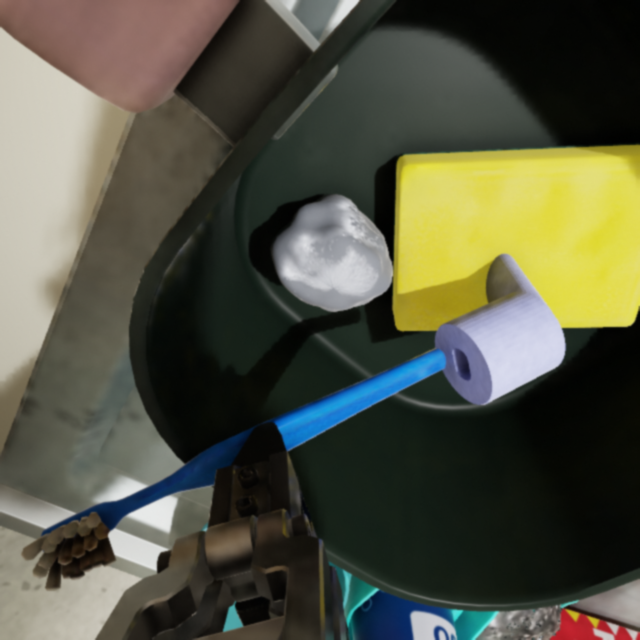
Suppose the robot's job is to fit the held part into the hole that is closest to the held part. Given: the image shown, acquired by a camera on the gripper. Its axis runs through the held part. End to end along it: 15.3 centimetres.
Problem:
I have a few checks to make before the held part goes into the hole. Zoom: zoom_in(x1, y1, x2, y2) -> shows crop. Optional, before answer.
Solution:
zoom_in(370, 270, 520, 420)
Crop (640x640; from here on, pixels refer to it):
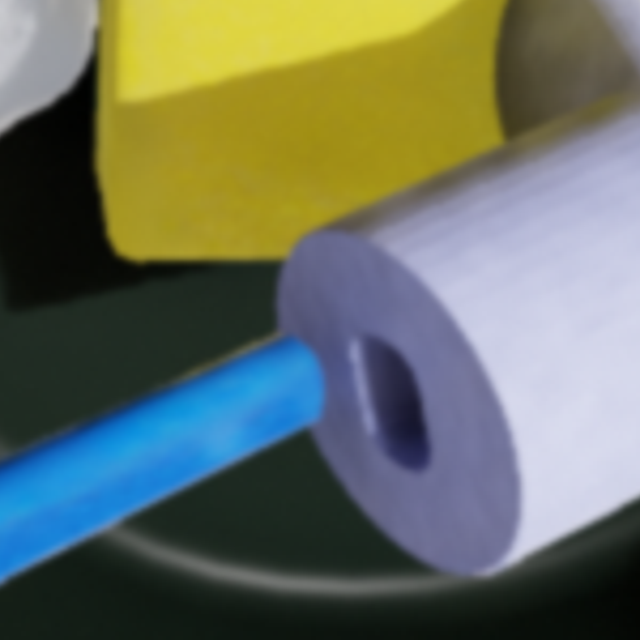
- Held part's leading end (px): (311, 370)
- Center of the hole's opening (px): (390, 403)
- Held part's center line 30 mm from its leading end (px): (37, 503)
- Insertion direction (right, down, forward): [0.89, -0.37, 0.28]
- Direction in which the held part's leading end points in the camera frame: [0.88, -0.37, 0.29]
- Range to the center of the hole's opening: 19.6 cm
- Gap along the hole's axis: 2.7 mm
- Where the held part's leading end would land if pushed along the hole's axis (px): (335, 358)
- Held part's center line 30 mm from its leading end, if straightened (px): (34, 501)

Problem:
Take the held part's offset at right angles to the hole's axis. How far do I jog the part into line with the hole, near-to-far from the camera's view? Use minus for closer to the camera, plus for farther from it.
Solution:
-5.3 mm

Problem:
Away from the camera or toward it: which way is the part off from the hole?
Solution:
away

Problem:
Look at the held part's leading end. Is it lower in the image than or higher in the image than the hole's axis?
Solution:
Higher
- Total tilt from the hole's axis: 1.0 degrees
